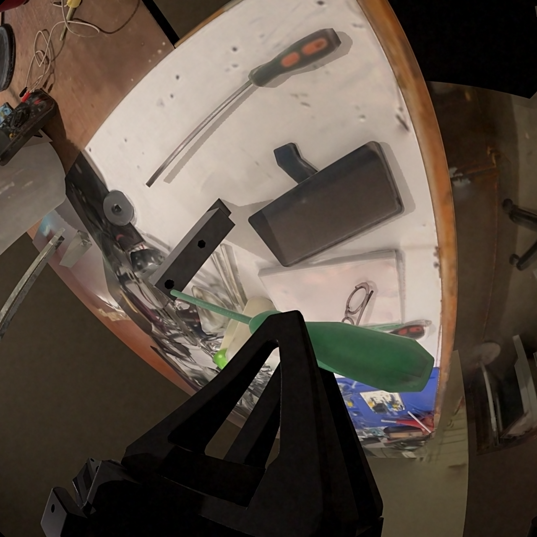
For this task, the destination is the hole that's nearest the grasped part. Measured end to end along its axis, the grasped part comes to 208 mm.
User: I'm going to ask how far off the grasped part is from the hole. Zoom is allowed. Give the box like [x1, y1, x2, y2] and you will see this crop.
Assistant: [110, 230, 210, 330]
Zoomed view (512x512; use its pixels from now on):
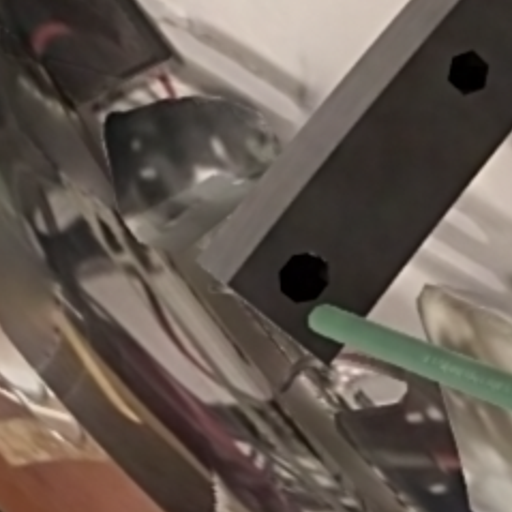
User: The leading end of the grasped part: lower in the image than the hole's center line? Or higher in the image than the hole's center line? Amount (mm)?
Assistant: Lower, 5.5 mm
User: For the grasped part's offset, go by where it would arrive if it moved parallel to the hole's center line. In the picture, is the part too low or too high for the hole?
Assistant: It's too low in the picture.
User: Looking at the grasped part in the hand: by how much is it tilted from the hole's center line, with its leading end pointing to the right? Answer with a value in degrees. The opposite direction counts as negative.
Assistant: -6
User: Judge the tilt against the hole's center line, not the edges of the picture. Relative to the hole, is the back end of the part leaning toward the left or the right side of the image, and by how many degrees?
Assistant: Toward the right side, 6 degrees
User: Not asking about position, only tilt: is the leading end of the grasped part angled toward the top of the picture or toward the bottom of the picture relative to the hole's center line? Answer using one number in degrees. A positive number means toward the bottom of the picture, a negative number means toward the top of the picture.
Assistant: 0
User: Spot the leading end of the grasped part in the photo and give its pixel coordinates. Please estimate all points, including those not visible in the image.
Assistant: [321, 317]
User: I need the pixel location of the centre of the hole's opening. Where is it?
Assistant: [304, 276]
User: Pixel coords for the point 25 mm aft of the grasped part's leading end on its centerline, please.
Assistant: [373, 339]
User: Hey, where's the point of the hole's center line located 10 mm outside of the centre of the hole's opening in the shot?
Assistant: [316, 283]
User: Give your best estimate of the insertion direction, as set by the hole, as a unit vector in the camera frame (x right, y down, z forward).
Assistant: [-0.57, -0.07, 0.82]
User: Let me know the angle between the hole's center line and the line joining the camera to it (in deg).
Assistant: 15 degrees
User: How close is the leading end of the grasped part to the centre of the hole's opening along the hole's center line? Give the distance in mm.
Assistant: Hard to tell from nearly end-on: roughly 6 to 32 mm. A look from the side would settle it.
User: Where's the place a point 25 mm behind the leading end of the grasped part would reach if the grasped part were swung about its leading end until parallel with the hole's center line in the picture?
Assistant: [357, 341]
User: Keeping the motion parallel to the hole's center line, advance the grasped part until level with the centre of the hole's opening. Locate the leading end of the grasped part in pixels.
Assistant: [303, 306]
